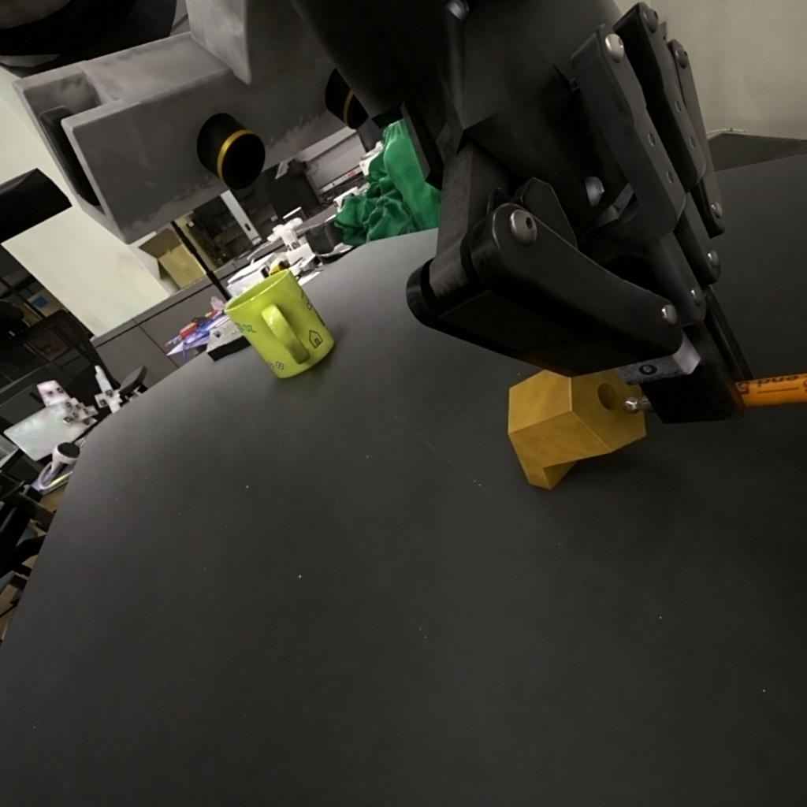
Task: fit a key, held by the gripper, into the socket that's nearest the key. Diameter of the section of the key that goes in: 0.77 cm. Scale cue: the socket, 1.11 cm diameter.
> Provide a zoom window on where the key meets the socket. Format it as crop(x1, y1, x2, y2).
crop(580, 340, 680, 440)
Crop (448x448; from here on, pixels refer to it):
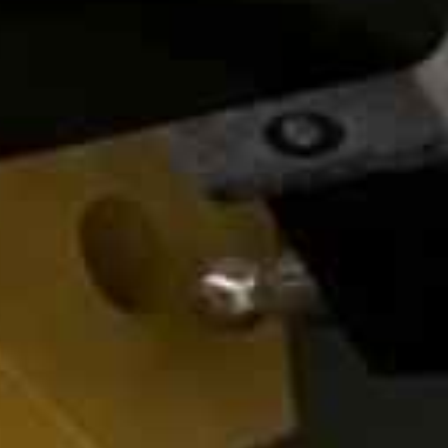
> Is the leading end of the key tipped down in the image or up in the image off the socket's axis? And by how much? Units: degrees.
up, 12 deg
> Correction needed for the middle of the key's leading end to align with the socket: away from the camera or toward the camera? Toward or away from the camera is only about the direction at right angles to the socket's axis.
toward
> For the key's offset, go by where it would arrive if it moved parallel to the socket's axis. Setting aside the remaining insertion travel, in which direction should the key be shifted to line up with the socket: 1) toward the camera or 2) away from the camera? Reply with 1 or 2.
1
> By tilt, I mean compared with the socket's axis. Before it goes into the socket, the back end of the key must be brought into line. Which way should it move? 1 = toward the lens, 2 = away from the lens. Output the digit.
1
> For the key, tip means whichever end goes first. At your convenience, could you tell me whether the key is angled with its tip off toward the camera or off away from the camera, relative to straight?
Toward
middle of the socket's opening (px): (127, 255)
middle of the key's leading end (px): (202, 299)
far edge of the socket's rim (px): (166, 242)
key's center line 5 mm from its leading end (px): (265, 292)
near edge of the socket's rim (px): (87, 269)
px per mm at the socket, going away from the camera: 7.6
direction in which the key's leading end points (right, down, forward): [-0.56, 0.12, 0.82]
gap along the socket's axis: 3 mm
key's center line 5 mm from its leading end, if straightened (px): (256, 281)
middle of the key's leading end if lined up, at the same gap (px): (153, 246)
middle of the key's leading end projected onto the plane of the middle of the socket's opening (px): (175, 307)
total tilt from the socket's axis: 14 deg
